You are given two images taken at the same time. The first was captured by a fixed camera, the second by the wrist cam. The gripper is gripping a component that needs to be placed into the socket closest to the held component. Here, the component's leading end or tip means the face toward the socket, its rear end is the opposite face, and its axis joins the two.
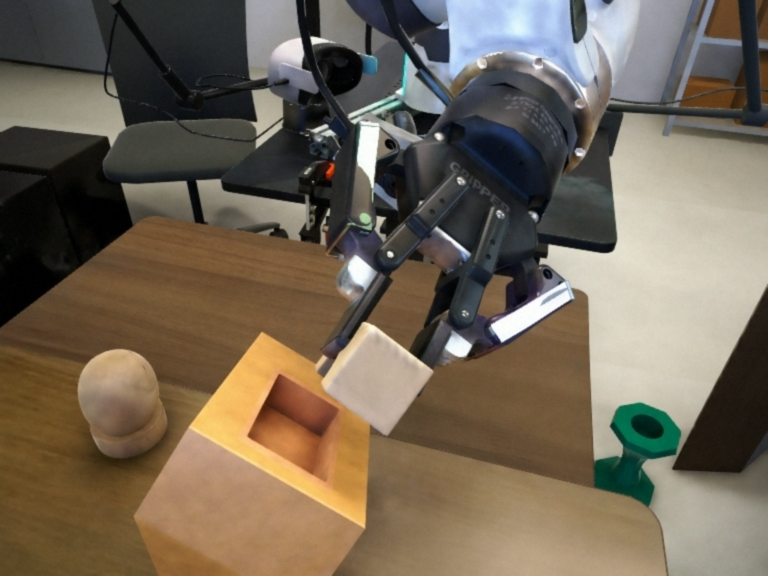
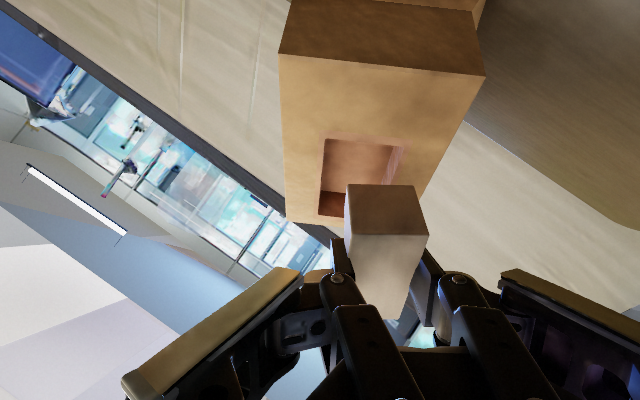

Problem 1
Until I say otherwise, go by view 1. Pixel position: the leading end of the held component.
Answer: (345,397)

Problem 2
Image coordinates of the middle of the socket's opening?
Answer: (299,420)

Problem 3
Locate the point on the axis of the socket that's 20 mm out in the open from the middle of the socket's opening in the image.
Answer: (324,383)

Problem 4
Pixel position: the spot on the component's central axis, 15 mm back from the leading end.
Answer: (368,368)

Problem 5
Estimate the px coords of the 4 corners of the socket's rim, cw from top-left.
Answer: (279,373), (339,409), (326,482), (246,436)

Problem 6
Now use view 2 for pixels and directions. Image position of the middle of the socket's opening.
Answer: (354,186)

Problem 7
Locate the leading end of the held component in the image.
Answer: (370,232)

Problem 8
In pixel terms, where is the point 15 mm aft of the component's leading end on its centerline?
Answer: (374,256)

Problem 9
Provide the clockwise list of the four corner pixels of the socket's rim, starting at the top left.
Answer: (324,137), (404,147), (375,221), (317,215)

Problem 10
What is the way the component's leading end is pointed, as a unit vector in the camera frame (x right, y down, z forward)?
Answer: [-0.01, -0.67, 0.74]

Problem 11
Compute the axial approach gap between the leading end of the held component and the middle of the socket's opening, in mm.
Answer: 21.7

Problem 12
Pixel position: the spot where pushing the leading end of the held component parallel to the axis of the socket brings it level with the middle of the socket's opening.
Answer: (372,194)

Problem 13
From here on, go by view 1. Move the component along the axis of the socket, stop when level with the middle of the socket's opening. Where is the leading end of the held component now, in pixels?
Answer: (318,439)

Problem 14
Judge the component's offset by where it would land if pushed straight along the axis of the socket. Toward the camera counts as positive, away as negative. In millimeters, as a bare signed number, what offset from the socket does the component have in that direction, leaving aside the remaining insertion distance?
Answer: 4.5

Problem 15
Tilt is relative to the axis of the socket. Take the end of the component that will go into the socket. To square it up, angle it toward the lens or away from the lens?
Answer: Away from the lens

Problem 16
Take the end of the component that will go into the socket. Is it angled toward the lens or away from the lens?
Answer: Toward the lens

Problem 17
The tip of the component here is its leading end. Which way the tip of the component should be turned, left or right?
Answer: It should be turned to the right.

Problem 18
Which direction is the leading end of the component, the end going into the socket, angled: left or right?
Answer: left

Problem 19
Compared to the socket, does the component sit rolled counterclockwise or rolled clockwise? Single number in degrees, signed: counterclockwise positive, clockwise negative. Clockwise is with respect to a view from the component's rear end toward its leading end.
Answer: 1
